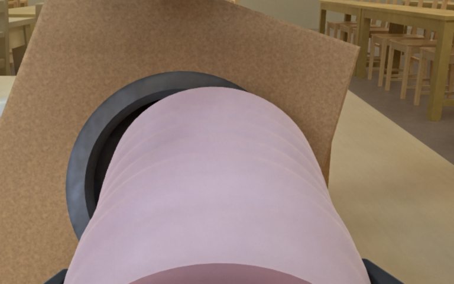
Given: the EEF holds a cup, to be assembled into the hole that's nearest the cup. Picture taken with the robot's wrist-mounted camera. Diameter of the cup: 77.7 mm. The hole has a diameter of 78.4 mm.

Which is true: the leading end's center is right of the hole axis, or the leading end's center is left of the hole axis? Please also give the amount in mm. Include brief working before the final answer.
Leading end at (214, 188), hole at (183, 184)
Gap along the axis ≈ 14.6 mm
Pushed straight in, it lands at (212, 188)
Its miss has a component of 29.2 px right
Scale that way ≈ 2.47 px/mm
Offset = 29.2 / 2.47 = 11.8 mm
So: 11.8 mm right
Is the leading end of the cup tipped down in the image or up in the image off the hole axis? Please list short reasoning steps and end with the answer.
Leading end at (214, 188)
50 mm back along its center line: (211, 259)
If it were straight, that would be at (222, 191)
The difference has a component of 69.0 px down in the image
At about 3.71 px/mm, that's 69.0 / 3.71 = 18.6 mm
Its tail end leans asin(18.6 / 50) = 22° that way, so its leading end points up in the image
So: Up
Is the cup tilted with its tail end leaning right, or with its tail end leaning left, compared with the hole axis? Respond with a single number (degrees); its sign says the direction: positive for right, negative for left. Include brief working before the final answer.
Leading end at (214, 188)
50 mm back along its center line: (211, 259)
If it were straight, that would be at (222, 191)
The difference has a component of 10.1 px left
At about 3.66 px/mm, that's 10.1 / 3.66 = 2.8 mm
Its tail end leans asin(2.8 / 50) = 3° that way, so its leading end points right
So: -3
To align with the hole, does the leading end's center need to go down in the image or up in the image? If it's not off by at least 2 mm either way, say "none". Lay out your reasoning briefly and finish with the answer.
Leading end at (214, 188), hole at (183, 184)
Gap along the axis ≈ 14.6 mm
Pushed straight in, it lands at (212, 188)
Its miss has a component of 3.5 px down in the image
Scale that way ≈ 2.48 px/mm
Offset = 3.5 / 2.48 = 1.4 mm
So: none
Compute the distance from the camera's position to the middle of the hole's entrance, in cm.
19.4 cm
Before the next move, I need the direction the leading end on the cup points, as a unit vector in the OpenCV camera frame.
[-0.01, -0.30, 0.95]
